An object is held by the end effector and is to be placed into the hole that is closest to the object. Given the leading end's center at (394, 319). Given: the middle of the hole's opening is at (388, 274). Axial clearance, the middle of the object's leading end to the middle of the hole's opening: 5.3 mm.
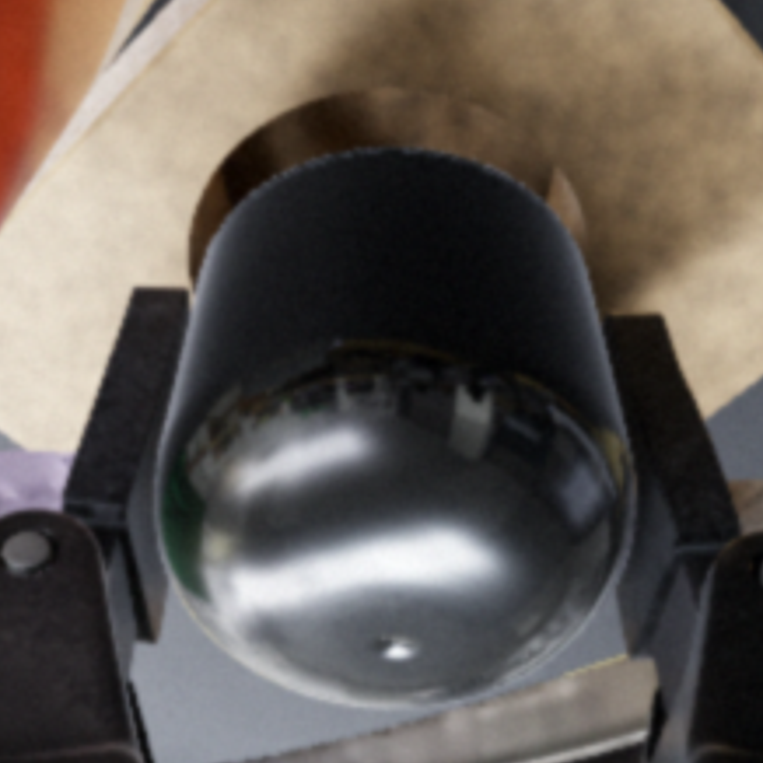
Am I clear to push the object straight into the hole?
Not yet. Shift the object 3.9 mm toward the camera. Then guide it straight in.
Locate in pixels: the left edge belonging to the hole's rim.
(188, 272)
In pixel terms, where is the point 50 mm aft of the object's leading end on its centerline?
(394, 628)
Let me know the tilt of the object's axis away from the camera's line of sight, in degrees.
38 deg
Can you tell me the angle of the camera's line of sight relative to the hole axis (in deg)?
34 deg
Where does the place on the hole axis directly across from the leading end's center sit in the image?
(388, 296)
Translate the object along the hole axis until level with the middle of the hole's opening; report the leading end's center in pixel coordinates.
(393, 297)
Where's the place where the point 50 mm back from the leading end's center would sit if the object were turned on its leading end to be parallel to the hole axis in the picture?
(400, 621)
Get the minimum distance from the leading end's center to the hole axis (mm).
4.0 mm
